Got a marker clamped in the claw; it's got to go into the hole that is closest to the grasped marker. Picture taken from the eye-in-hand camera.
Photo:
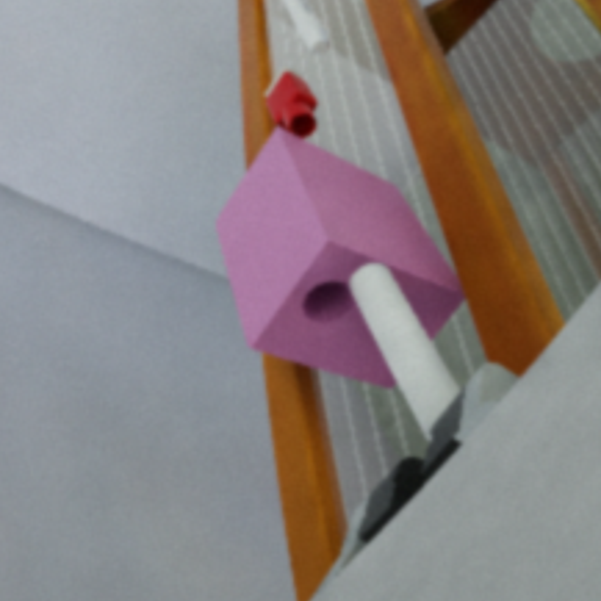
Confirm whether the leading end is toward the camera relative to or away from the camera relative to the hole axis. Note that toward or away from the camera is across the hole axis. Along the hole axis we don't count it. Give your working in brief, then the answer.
Leading end at x=370, y=281, hole at x=328, y=302
Gap along the axis ≈ 6.8 mm
Pushed straight in, it lands at x=360, y=263
Its miss has a component of 22.4 px toward the camera
Scale that way ≈ 3.22 px/mm
Offset = 22.4 / 3.22 = 7.0 mm
Final answer: Toward

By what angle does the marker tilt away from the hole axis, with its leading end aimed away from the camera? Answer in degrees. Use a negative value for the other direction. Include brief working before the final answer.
Leading end at x=370, y=281
30 mm back along its center line: x=420, y=373
If it were straight, that would be at x=419, y=374
The difference has a component of 0.0 px toward the camera
At about 3.26 px/mm, that's 0.0 / 3.26 = 0.0 mm
Its back end leans asin(0.0 / 30) = 0° that way
Final answer: 0
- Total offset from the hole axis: 12.7 mm
